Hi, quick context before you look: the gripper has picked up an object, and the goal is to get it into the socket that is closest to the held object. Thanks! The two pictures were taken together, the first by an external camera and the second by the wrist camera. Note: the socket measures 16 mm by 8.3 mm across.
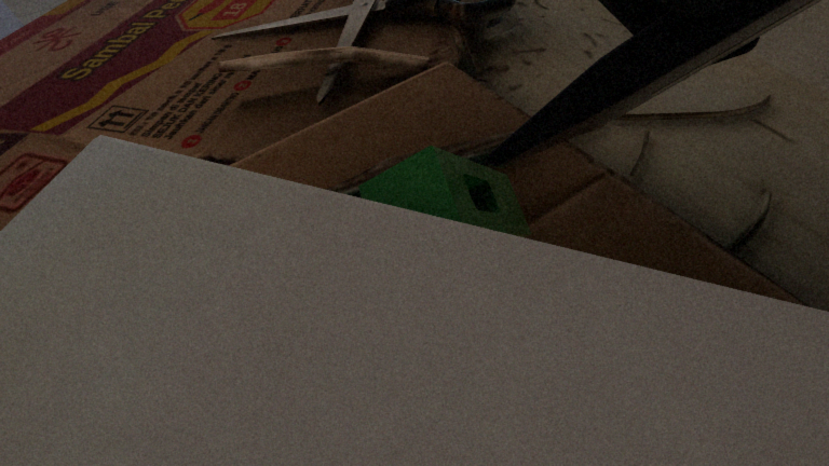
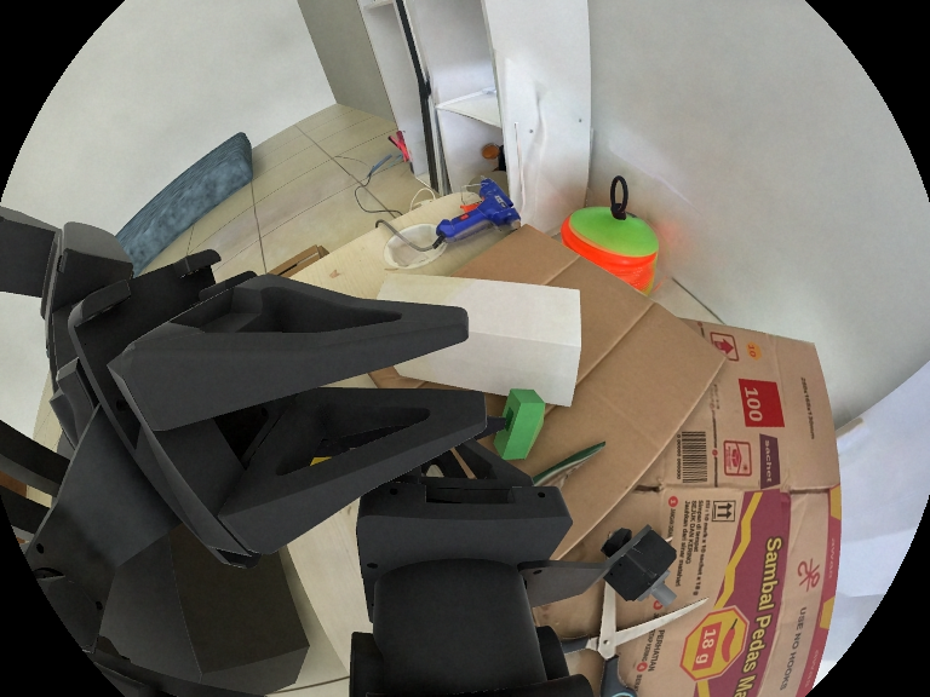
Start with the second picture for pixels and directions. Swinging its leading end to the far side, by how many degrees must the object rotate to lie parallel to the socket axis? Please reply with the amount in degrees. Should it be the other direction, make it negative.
-3
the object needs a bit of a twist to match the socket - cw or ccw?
cw
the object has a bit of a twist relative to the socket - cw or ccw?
ccw
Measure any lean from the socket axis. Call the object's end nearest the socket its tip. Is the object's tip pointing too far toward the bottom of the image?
No
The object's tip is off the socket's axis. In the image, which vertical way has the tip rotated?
Up
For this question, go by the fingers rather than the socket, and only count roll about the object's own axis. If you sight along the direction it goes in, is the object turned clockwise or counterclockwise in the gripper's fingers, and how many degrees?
Counterclockwise, 8 degrees
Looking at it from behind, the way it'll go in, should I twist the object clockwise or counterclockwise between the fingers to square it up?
clockwise
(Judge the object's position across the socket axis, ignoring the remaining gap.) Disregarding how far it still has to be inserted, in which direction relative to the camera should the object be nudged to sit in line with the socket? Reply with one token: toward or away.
away
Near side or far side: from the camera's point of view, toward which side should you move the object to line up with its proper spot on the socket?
Far side
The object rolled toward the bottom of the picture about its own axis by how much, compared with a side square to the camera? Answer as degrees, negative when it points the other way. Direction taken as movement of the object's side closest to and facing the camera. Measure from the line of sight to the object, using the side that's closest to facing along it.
34
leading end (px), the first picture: (492, 163)
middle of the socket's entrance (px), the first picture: (482, 194)
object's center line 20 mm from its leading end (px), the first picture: (580, 109)
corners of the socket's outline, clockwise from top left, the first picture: (461, 172), (488, 180), (501, 213), (476, 210)
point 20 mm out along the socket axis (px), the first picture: (571, 151)
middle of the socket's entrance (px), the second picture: (508, 419)
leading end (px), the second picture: (505, 423)
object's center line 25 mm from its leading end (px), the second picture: (469, 428)
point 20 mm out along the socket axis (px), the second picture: (480, 419)
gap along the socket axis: 5 mm
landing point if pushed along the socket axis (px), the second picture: (511, 423)
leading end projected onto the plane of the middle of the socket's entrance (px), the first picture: (473, 173)
